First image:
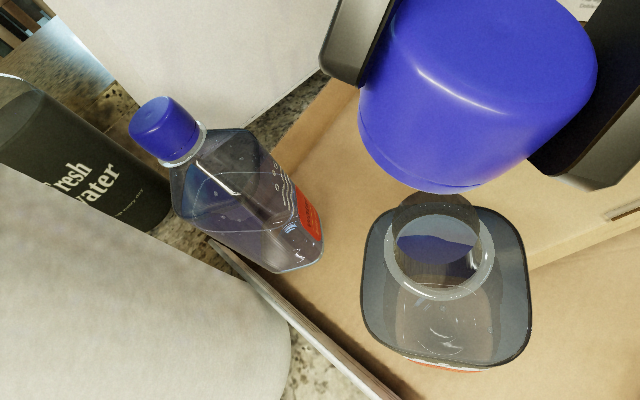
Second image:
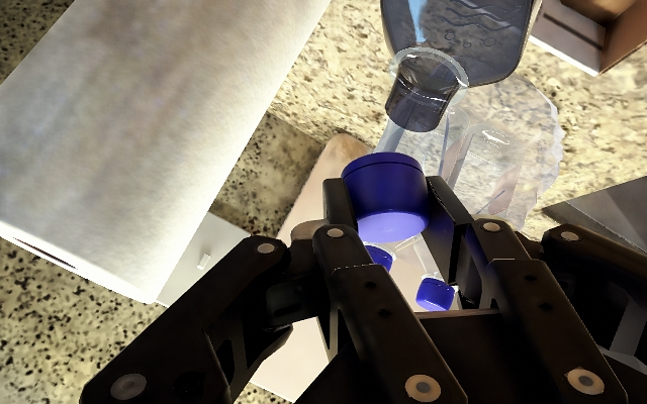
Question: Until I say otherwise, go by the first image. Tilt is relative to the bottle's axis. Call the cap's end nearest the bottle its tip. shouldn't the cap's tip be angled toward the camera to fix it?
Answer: yes

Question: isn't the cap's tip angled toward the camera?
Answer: no

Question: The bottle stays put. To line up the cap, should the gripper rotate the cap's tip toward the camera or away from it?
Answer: Rotate the tip 4° toward the camera.

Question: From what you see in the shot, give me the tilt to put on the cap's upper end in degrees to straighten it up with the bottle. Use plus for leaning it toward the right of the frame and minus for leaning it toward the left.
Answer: -26°

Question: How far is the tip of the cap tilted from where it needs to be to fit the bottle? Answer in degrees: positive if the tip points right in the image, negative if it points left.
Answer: -26°

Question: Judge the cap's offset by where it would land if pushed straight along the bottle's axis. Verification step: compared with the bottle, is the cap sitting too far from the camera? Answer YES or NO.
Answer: YES

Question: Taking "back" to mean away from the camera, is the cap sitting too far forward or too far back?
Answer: too far back

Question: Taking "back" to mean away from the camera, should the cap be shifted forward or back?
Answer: forward
